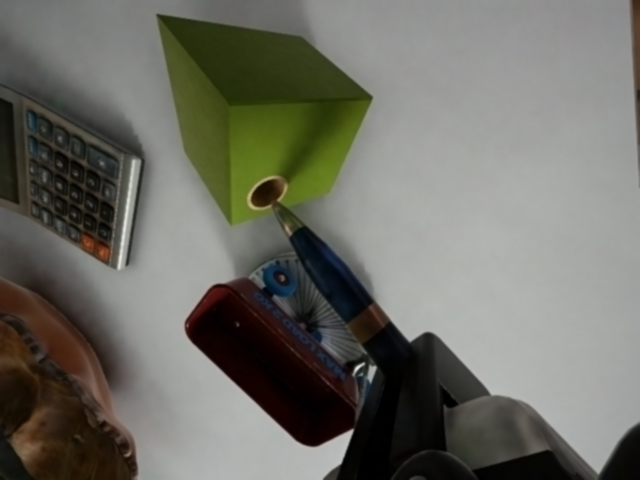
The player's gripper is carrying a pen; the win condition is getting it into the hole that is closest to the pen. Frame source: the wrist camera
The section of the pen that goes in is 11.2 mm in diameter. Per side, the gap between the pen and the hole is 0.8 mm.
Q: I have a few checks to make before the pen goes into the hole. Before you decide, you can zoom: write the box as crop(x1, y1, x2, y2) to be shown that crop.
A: crop(210, 140, 360, 290)
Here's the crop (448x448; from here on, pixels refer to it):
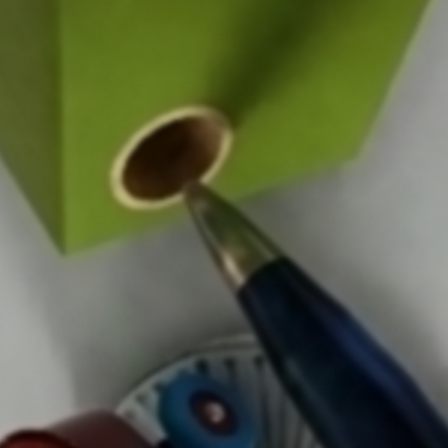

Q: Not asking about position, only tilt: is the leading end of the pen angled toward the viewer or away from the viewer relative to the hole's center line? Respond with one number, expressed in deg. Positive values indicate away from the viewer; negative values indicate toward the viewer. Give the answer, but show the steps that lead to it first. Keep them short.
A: If it were straight, the pen would be seen about 57° from end-on
It's seen about 57° from end-on
Its back end leans 57 - 57 = 0°
Answer: 0

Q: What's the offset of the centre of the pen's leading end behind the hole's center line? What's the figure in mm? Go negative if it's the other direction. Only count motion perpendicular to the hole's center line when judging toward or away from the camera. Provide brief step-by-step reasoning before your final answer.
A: Leading end at [190, 186], hole at [173, 160]
Gap along the axis ≈ 3.0 mm
Pushed straight in, it lands at [177, 168]
Its miss has a component of 8.3 px away from the viewer
Scale that way ≈ 5.18 px/mm
Offset = 8.3 / 5.18 = 1.6 mm
Answer: 1.6

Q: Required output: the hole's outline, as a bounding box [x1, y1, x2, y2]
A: [121, 116, 222, 201]

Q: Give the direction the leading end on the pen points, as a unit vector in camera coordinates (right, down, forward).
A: [-0.60, -0.73, 0.32]

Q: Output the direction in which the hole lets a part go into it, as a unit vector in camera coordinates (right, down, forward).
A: [-0.58, -0.75, 0.31]

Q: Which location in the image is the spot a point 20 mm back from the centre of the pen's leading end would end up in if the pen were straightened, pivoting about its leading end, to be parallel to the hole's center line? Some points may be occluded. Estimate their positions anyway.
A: [288, 319]
